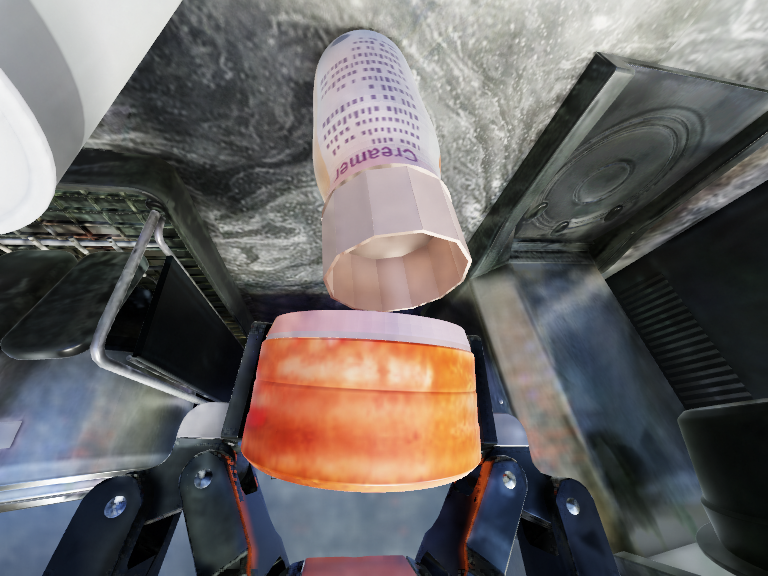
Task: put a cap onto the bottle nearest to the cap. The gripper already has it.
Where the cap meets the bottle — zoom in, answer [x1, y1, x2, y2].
[210, 130, 590, 510]
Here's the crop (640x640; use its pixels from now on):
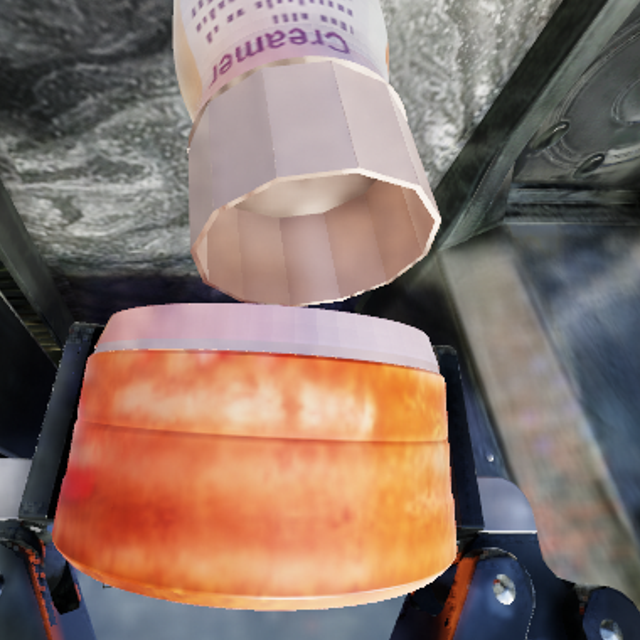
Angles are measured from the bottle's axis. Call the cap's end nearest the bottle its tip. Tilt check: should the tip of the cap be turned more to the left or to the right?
left
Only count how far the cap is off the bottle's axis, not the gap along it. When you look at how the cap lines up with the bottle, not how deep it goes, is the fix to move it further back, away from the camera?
Yes
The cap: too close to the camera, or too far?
Too close
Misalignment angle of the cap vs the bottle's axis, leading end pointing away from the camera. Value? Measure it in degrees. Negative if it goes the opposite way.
-13
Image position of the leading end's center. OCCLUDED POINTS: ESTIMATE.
[270, 336]
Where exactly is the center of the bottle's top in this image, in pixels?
[316, 252]
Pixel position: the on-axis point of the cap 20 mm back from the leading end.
[264, 434]
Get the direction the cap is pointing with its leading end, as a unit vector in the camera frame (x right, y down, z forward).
[0.05, -0.96, 0.29]
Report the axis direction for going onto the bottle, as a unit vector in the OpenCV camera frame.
[-0.12, -0.86, 0.50]
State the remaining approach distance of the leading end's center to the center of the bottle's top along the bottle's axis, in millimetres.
25.8 mm
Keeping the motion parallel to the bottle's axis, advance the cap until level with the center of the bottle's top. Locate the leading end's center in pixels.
[259, 237]
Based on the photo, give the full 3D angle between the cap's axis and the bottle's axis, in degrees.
17
